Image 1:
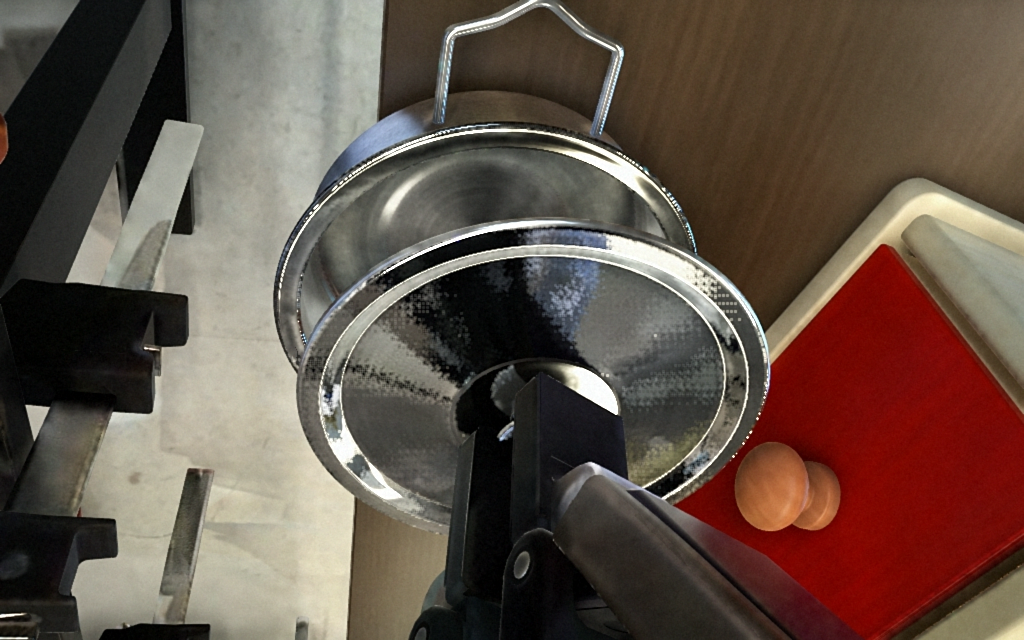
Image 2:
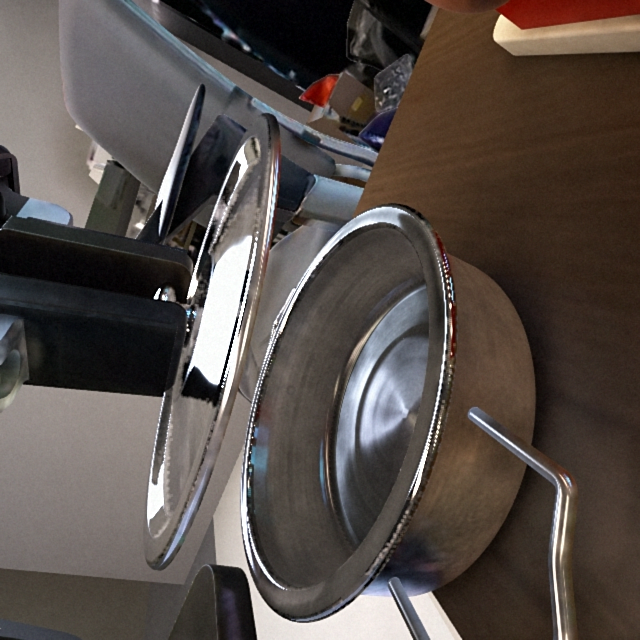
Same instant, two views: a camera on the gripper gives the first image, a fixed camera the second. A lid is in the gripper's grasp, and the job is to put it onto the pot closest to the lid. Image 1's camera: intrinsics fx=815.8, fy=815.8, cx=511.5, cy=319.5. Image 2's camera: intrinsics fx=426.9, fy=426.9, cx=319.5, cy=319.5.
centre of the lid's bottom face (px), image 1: (533, 404)
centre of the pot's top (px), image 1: (491, 315)
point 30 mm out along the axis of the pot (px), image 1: (507, 410)
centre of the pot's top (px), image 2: (312, 385)
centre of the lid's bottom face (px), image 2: (208, 329)
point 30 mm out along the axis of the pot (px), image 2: (198, 352)
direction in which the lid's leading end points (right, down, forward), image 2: [0.90, 0.24, 0.37]
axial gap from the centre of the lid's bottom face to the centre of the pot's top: 29.6 mm
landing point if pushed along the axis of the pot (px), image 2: (318, 364)
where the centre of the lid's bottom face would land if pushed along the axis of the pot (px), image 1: (515, 312)

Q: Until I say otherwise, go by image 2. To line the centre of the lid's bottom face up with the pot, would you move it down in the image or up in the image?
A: down

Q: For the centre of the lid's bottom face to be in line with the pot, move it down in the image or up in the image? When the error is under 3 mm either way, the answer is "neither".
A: down

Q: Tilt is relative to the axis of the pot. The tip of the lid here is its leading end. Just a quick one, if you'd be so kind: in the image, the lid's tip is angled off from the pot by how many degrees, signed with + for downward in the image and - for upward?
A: -5°
